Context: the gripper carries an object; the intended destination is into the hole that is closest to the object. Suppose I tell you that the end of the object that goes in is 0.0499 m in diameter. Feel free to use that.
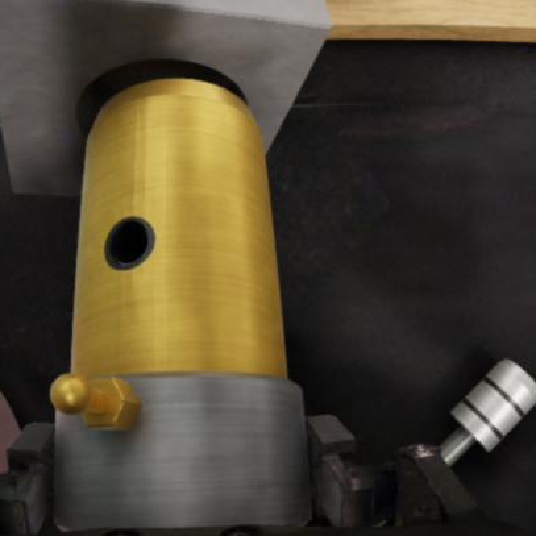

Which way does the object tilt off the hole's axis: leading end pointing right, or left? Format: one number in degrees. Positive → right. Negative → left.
+1

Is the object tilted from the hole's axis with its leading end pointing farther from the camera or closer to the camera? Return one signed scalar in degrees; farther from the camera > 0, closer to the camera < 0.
+1

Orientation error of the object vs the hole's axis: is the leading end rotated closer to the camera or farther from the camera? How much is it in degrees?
farther, 1 deg

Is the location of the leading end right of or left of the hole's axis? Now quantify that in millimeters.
right, 4 mm

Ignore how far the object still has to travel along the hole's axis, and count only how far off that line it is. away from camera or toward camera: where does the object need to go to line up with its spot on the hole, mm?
away from camera, 5 mm

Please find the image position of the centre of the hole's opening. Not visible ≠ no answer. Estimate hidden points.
[162, 118]

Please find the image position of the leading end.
[174, 131]

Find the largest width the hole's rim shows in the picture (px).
173 px

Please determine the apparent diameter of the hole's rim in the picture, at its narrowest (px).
105 px

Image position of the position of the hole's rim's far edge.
[163, 164]

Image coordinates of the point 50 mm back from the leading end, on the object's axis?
[177, 295]

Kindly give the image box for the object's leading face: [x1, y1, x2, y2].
[94, 77, 255, 173]

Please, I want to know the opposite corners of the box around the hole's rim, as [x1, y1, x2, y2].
[75, 59, 248, 164]

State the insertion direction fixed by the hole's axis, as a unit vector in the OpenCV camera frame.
[-0.05, -0.85, 0.52]

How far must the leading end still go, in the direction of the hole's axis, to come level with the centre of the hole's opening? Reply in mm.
9 mm

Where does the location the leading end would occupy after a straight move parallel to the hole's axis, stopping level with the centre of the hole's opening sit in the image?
[174, 107]

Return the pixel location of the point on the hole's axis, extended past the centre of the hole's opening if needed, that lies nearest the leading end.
[162, 141]
